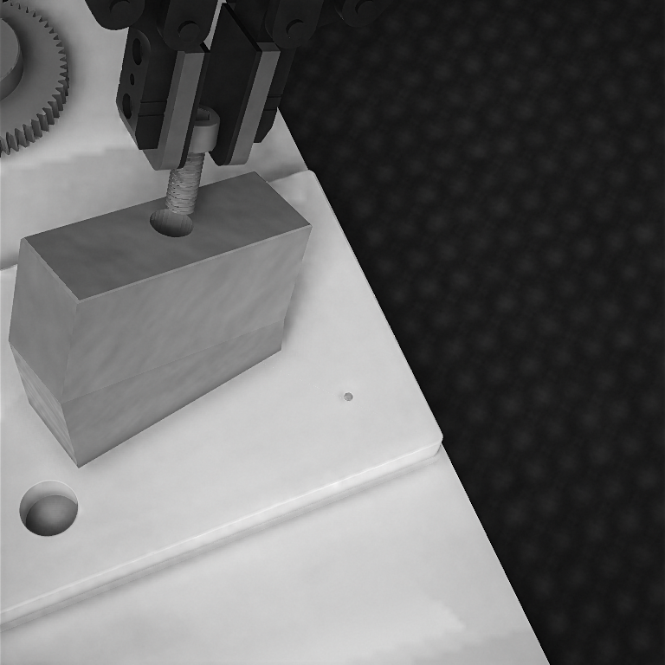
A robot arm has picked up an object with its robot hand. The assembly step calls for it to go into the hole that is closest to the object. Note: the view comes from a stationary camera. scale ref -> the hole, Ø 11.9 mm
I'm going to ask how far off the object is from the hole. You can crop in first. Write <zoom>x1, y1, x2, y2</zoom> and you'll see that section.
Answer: <zoom>80, 120, 260, 300</zoom>
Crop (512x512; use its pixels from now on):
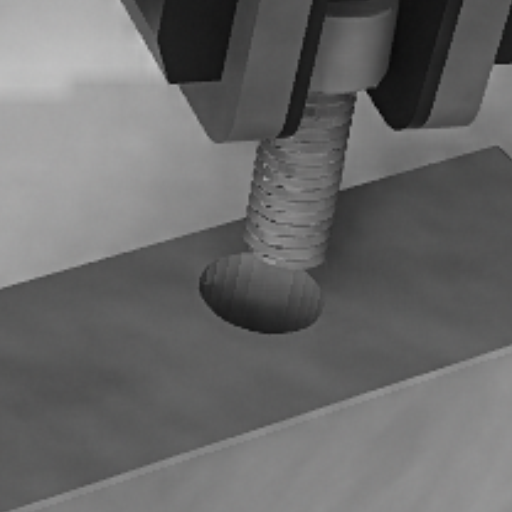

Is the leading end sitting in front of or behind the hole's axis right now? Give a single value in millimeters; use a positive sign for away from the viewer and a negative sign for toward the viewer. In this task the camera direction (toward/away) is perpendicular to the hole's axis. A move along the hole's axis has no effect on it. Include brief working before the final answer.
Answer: Leading end at (285, 246), hole at (261, 293)
Gap along the axis ≈ 3.4 mm
Pushed straight in, it lands at (279, 273)
Its miss has a component of 23.0 px away from the viewer
Scale that way ≈ 6.44 px/mm
Offset = 23.0 / 6.44 = 3.6 mm
=> 3.6

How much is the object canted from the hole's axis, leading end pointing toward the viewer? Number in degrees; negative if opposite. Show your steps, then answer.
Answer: If it were straight, the object would be seen about 53° from end-on
It's seen about 59° from end-on
Its tail end leans 59 - 53 = 6° away from the viewer, so its leading end points toward the viewer
=> 6

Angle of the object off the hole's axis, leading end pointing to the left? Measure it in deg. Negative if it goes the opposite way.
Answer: -2

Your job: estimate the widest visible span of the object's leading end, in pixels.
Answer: 87

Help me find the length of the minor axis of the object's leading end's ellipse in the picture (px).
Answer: 45

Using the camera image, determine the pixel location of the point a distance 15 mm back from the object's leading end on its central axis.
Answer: (308, 108)

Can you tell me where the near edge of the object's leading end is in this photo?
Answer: (280, 268)

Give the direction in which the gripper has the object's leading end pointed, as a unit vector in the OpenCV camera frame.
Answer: [-0.21, 0.79, 0.57]

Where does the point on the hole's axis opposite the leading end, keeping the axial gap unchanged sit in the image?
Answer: (267, 265)

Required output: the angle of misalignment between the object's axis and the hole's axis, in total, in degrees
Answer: 6
